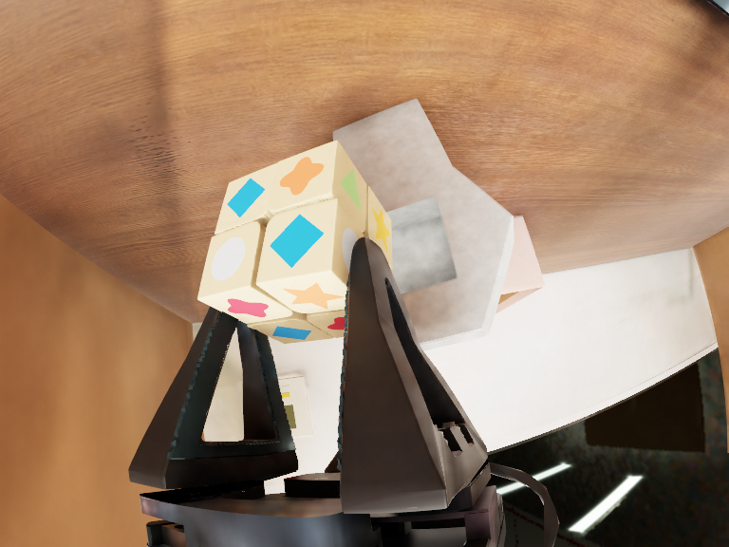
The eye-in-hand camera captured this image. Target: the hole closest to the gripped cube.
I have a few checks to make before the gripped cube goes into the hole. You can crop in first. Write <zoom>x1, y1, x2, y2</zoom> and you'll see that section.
<zoom>210, 140, 540, 470</zoom>
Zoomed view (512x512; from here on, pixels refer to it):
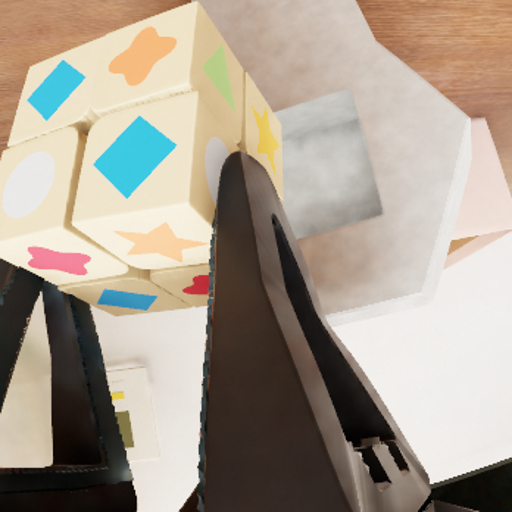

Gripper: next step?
Tilt the gripped cube's rear end 13° toward the bottom of the picture, pivoting on its leading end. Turn it 5° anticlockwise, as seen from its rear end. Shift the gripped cube 1.0 cm to the right and 3.3 cm toward the top of the picture. Then push it straight in.

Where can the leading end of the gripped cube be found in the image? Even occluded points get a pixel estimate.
(198,220)

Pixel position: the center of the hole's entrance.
(302,168)

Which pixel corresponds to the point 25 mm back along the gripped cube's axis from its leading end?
(148,176)

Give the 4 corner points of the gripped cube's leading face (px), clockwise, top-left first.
(131,162), (282,124), (287,296), (114,317)

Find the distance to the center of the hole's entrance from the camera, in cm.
21.5 cm

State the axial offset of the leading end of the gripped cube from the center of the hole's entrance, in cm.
6.5

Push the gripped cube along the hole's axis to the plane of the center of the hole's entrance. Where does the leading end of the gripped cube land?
(278,255)
